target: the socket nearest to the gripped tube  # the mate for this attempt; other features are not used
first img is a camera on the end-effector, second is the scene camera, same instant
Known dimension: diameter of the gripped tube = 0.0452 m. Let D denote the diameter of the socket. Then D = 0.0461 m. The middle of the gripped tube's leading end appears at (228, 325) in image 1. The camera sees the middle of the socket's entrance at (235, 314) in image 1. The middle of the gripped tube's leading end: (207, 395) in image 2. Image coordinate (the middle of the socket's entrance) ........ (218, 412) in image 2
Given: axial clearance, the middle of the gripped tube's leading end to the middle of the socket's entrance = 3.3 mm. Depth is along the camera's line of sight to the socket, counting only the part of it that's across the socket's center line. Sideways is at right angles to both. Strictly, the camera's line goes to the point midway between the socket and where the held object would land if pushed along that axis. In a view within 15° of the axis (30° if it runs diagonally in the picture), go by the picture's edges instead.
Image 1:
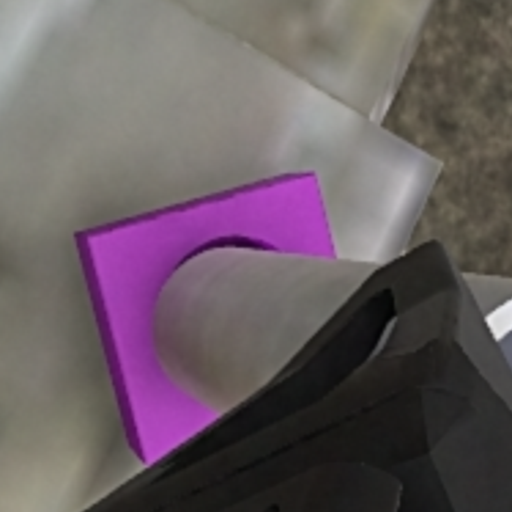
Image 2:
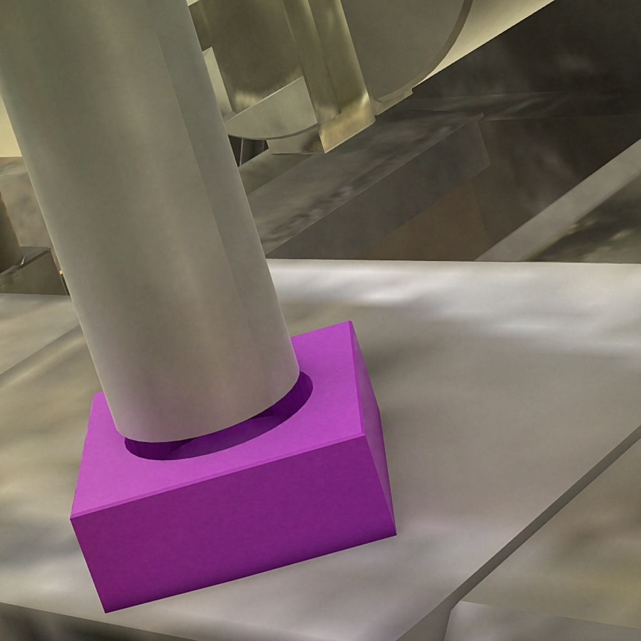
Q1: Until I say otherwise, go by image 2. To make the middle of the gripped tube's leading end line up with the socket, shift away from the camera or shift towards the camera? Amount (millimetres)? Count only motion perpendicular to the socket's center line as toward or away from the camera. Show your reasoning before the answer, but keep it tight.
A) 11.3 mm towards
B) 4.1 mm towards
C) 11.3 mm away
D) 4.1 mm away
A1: Image 2: leading end at (207, 395), socket at (218, 412)
Image 1: leading end at (228, 325), socket at (235, 314)
Let g be the gap along the axis, d the offset away from image 2's camera, and s the offset to the right in image 2
s ≈ -1.3 mm
In image 2 it looks 4.6 mm out along the axis: 0.93 g + 0.36 d = 4.6
In image 1 it looks -0.9 mm out along the axis: 0.31 g - 0.68 d - 0.67 s = -0.9
Solving: g = 3.3 mm, d = 4.1 mm
Final answer: B
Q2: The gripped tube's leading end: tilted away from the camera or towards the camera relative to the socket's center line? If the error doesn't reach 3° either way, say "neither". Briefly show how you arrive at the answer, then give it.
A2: If it were straight, the gripped tube would be seen about 69° from end-on
It's seen about 68° from end-on
Its back end leans 69 - 68 = 1° towards the camera, so its leading end points away from the camera
Final answer: neither
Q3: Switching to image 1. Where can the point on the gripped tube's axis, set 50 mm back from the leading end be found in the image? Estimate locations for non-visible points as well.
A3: (288, 346)
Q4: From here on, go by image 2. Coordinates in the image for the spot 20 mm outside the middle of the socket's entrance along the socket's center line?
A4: (192, 335)
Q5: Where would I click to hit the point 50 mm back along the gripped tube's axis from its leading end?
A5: (143, 201)
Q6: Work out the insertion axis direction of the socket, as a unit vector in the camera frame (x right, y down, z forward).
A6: [0.28, 0.90, 0.34]
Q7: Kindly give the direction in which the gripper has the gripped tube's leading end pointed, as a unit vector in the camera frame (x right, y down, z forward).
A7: [0.27, 0.90, 0.35]
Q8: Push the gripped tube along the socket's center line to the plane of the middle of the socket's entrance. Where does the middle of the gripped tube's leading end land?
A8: (211, 408)
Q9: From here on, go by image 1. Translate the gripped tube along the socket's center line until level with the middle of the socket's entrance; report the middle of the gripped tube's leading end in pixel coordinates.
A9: (224, 324)
